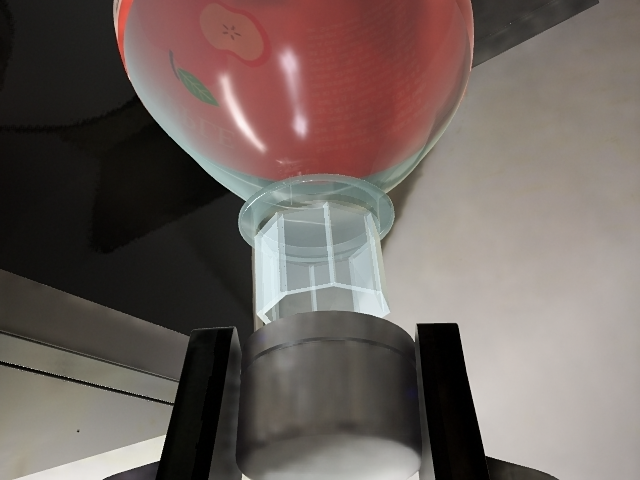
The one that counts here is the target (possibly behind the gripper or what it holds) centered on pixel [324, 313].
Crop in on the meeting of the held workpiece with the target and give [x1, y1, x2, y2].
[140, 100, 520, 480]
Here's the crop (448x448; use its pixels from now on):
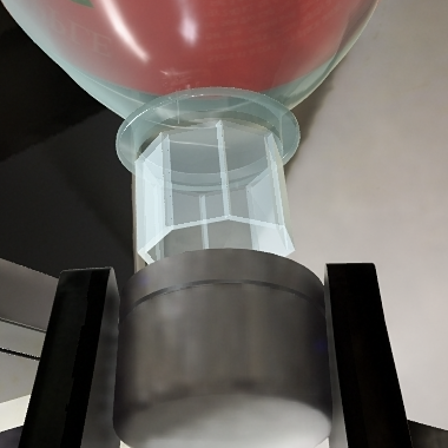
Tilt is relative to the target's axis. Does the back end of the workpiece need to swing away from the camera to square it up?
Yes
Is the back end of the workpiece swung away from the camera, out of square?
No
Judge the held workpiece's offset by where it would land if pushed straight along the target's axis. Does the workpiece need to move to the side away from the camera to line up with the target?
Yes
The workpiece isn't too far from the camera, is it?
No, it isn't.
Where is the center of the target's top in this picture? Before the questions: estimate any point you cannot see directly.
(217, 251)
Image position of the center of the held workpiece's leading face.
(223, 301)
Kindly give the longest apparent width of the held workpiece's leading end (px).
205
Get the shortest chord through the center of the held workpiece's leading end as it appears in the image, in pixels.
99
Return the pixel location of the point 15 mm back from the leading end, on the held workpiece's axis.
(225, 397)
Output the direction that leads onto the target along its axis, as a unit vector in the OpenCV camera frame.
[-0.07, -0.86, 0.51]
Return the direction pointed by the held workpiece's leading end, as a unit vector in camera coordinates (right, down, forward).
[-0.01, -0.78, 0.63]
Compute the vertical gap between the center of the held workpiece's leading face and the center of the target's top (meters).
0.0097
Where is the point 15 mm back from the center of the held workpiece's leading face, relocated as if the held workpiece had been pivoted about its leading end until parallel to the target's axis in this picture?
(231, 402)
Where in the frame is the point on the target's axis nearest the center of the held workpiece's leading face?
(221, 308)
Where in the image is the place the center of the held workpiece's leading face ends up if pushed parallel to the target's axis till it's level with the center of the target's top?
(218, 243)
